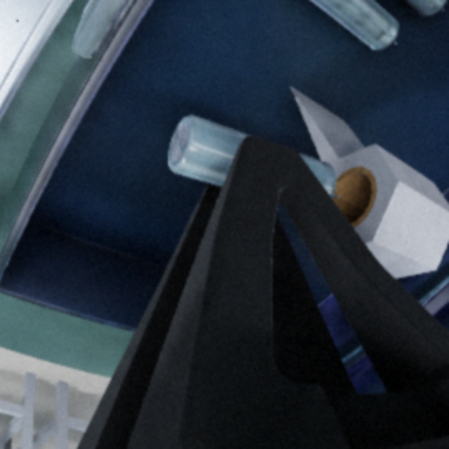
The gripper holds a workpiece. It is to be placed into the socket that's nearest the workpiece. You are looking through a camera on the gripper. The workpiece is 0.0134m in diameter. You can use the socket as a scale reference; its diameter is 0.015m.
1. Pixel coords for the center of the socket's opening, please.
(349, 198)

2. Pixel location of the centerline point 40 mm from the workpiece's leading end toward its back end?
(197, 148)

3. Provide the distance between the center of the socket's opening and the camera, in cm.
13.1 cm

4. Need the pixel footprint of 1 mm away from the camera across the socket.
2.5

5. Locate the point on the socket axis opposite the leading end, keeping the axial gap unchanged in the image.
(338, 192)

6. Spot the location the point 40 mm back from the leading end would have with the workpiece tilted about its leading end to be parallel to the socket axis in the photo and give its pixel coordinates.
(210, 127)

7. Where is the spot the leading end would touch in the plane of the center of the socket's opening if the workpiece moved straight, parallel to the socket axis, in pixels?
(344, 197)

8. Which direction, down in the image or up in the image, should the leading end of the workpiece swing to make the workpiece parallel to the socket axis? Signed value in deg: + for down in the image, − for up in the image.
8.0

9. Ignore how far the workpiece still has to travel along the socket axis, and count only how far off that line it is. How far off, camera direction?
1.9 mm too far from the camera.
